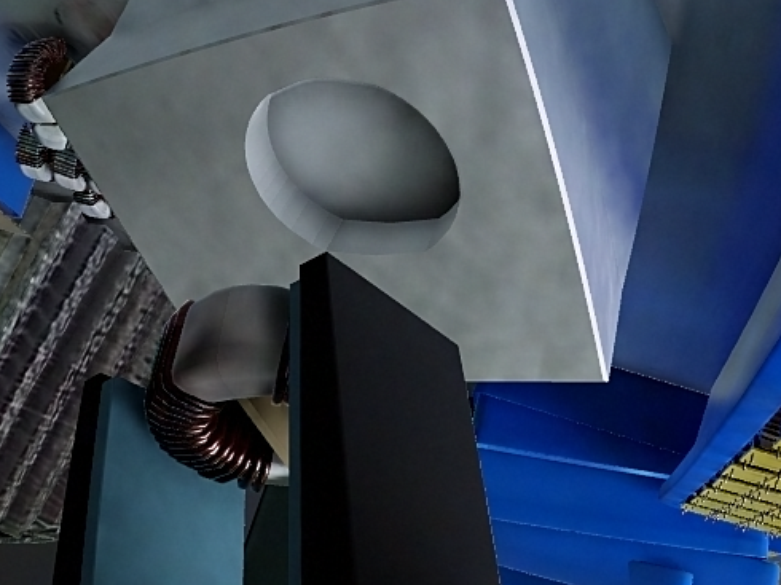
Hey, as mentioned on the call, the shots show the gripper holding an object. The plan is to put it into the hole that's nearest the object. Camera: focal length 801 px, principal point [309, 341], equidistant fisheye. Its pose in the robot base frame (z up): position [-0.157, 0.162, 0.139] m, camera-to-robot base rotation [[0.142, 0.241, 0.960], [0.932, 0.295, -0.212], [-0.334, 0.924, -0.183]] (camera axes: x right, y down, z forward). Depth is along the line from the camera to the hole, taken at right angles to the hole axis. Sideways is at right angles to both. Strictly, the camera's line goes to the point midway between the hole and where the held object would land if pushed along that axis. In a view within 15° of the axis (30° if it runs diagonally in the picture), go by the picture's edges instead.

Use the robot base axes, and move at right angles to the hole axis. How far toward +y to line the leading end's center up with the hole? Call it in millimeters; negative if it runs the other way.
-2.9
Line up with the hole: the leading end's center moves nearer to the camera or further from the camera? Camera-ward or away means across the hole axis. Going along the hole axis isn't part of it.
nearer
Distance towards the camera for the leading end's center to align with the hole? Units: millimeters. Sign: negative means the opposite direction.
3.4
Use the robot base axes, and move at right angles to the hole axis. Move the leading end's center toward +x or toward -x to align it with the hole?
-x
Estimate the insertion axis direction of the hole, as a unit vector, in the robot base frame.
[0.46, 0.00, -0.89]
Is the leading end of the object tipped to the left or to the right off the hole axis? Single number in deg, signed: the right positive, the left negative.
-15.7
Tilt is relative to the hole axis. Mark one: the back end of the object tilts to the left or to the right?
right
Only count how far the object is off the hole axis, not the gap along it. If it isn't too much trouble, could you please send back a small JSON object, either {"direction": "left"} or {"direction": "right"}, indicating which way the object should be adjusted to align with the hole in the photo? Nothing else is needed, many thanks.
{"direction": "left"}
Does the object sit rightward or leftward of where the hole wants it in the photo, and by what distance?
Rightward, 4.2 mm
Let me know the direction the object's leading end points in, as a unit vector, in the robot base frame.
[0.41, -0.27, -0.87]
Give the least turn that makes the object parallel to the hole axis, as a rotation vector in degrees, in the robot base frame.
[14, -2, 7]
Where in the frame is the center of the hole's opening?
[348, 175]
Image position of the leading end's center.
[281, 349]
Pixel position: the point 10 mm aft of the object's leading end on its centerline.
[273, 403]
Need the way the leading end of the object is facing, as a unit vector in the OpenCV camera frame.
[0.10, -0.79, 0.61]
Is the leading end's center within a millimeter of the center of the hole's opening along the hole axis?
no
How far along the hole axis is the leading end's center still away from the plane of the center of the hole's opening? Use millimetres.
38.8 mm
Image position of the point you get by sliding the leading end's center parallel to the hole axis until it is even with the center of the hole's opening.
[362, 198]
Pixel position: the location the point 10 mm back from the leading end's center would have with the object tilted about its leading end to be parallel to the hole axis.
[255, 398]
